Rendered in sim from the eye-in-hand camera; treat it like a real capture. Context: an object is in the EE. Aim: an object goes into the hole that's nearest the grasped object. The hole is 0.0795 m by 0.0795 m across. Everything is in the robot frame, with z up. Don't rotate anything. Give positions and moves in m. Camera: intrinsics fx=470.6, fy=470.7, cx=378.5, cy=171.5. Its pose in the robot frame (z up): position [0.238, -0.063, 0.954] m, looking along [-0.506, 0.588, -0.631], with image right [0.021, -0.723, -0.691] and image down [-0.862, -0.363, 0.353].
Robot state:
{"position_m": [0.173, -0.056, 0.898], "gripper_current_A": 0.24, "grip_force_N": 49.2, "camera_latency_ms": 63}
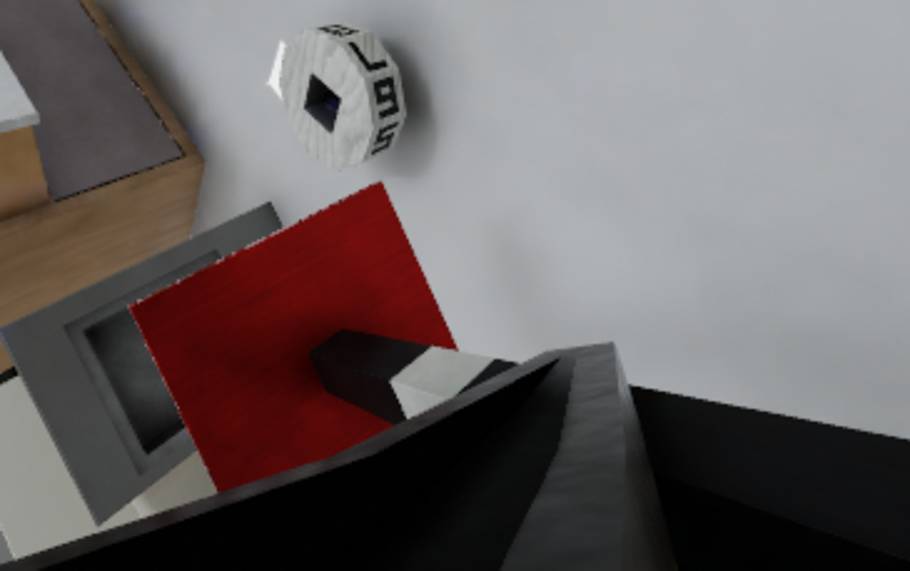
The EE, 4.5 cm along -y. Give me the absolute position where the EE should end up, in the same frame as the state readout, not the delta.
[0.173, -0.101, 0.898]
